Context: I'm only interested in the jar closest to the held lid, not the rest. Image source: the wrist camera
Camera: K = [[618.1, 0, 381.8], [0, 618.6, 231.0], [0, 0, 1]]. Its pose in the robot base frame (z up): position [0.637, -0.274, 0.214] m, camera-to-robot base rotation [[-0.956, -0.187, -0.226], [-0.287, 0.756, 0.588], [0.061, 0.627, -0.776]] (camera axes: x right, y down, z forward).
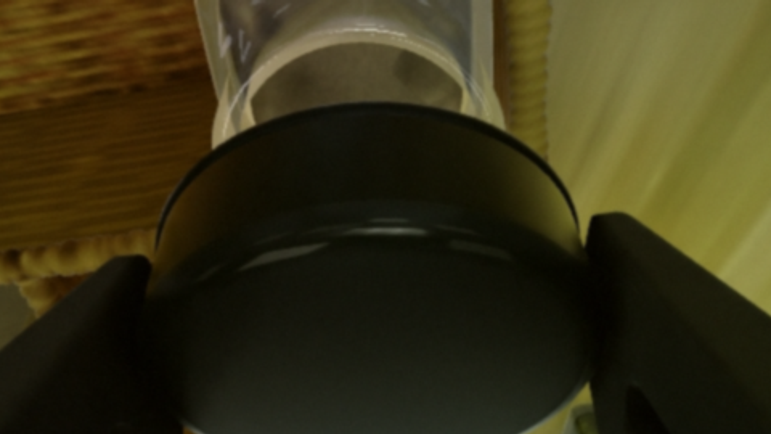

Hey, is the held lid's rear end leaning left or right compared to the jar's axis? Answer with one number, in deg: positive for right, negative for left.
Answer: -0.9
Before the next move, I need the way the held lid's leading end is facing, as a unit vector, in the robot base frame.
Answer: [0.03, -0.13, -0.99]
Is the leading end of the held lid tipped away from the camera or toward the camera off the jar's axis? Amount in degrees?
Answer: Toward, 7.8°
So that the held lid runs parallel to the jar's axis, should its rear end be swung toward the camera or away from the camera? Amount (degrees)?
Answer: Toward, 7.8°
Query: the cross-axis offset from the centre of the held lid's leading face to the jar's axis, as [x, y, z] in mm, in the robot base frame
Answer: [0.7, -1.4, 0.0]
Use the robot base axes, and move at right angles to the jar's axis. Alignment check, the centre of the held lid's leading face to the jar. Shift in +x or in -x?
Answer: +x
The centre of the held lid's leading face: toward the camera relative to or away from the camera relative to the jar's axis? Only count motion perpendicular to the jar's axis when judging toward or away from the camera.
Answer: Away
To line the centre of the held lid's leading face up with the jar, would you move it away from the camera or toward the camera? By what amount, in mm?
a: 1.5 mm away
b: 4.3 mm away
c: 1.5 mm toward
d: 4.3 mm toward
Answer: c
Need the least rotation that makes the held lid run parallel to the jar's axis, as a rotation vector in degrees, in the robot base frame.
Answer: [8, 2, 0]
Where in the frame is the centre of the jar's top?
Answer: [361, 164]
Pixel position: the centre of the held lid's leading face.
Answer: [370, 270]
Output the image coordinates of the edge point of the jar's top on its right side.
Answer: [508, 155]
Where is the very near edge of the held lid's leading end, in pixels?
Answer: [358, 98]
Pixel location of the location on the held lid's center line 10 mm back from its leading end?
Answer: [374, 351]
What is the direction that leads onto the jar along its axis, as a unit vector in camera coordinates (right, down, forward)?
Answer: [-0.06, -0.63, 0.78]
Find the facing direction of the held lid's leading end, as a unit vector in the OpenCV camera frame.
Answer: [-0.05, -0.73, 0.68]
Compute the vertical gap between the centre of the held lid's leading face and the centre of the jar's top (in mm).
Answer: 18.3 mm
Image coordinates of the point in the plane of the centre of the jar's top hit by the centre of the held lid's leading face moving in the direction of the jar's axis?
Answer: [363, 174]
